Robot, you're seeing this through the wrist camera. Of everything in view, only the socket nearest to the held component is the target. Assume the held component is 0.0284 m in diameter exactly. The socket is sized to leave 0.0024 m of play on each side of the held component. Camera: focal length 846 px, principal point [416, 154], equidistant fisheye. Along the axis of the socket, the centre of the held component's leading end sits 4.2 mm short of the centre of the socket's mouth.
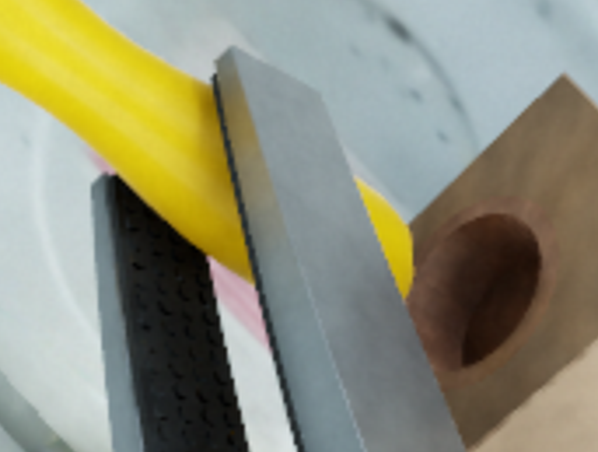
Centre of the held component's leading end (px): [387, 288]
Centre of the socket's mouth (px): [468, 289]
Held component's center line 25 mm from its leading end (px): [295, 225]
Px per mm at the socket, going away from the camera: 3.4
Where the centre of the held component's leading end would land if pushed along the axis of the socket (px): [401, 297]
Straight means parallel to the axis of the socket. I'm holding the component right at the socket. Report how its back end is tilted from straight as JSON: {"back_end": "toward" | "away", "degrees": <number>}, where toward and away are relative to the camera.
{"back_end": "away", "degrees": 2}
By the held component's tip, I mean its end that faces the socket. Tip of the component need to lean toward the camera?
No
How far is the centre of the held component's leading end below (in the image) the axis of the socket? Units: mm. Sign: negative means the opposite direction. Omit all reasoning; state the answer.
8.6
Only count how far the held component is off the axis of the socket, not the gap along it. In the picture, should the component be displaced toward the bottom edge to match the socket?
No
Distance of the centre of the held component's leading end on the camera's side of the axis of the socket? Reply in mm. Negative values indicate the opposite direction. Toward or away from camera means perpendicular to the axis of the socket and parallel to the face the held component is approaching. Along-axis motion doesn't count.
-16.3
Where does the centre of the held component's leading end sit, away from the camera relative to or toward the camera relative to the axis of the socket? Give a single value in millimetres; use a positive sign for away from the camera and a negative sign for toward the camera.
16.3
